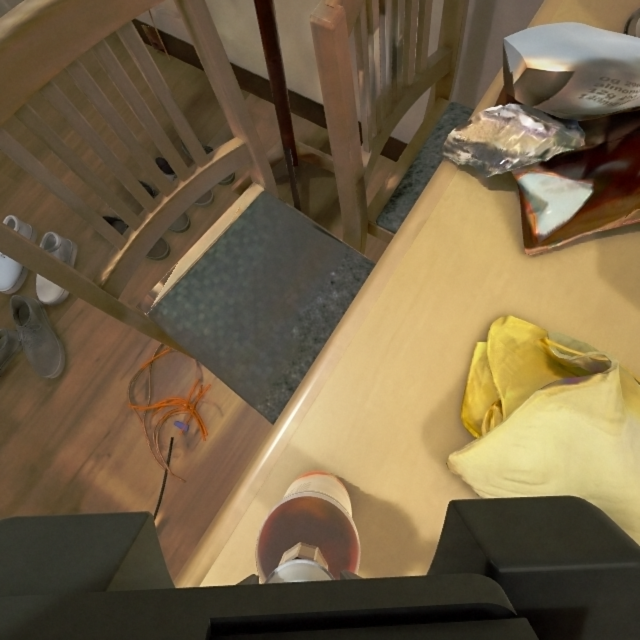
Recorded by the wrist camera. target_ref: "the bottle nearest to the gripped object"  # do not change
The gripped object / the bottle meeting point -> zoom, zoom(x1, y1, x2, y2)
zoom(200, 450, 390, 640)
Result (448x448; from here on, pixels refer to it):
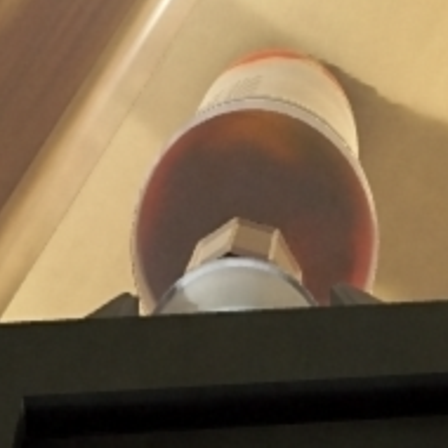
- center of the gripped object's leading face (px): x=235, y=371
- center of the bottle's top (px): x=235, y=315
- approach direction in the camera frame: [0.05, 0.29, 0.96]
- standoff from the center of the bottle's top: 43 mm
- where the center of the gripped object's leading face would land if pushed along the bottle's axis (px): x=255, y=278
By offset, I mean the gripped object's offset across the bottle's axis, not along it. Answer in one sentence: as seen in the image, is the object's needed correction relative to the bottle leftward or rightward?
Its needed correction is leftward.
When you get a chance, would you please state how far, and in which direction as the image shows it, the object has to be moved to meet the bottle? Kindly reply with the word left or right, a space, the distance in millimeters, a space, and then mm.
left 2 mm
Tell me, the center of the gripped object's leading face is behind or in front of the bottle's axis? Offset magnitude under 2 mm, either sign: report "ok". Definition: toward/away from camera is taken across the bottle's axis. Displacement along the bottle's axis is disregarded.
in front
